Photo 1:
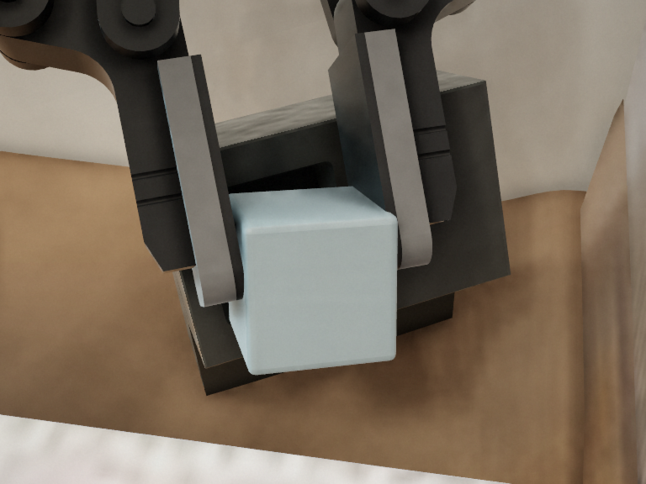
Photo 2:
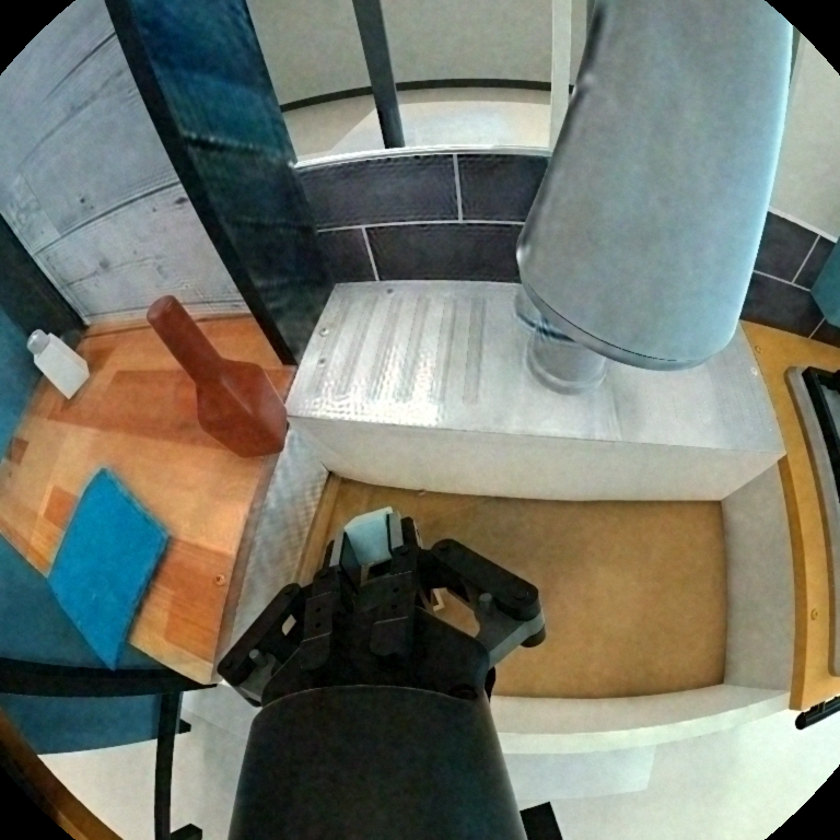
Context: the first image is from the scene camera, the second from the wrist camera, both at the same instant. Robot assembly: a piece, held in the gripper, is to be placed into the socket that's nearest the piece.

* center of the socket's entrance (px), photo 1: (278, 244)
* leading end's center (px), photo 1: (292, 254)
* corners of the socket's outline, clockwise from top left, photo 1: (194, 195), (331, 159), (356, 288), (227, 326)
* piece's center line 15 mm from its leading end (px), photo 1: (311, 279)
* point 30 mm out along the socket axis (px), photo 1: (324, 296)
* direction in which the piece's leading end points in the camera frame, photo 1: [-0.23, -0.26, 0.94]
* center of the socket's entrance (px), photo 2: (388, 566)
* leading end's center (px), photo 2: (382, 554)
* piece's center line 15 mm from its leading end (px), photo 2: (373, 531)
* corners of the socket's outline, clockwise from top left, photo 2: (369, 567), (408, 552), (410, 564), (366, 581)
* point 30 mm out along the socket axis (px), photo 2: (368, 519)
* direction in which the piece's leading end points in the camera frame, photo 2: [0.33, 0.94, -0.04]
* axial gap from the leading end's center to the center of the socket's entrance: 8.0 mm
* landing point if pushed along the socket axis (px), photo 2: (387, 566)
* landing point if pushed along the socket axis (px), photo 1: (282, 242)
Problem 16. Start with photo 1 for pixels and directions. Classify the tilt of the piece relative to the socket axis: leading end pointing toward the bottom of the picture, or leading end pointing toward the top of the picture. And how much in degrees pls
1° down
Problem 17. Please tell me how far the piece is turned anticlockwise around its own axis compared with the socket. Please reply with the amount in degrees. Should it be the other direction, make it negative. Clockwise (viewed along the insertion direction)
-11
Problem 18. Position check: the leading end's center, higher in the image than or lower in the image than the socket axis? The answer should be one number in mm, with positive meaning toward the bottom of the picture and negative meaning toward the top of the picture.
-0.3
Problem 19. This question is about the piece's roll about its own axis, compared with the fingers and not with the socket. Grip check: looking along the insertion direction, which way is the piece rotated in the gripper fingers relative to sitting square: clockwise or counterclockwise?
Clockwise
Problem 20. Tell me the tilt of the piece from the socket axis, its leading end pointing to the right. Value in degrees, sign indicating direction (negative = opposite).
3
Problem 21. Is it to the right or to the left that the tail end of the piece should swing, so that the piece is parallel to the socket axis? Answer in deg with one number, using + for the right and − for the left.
3
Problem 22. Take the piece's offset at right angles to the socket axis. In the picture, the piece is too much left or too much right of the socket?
Too much right
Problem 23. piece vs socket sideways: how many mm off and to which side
0.6 mm, right
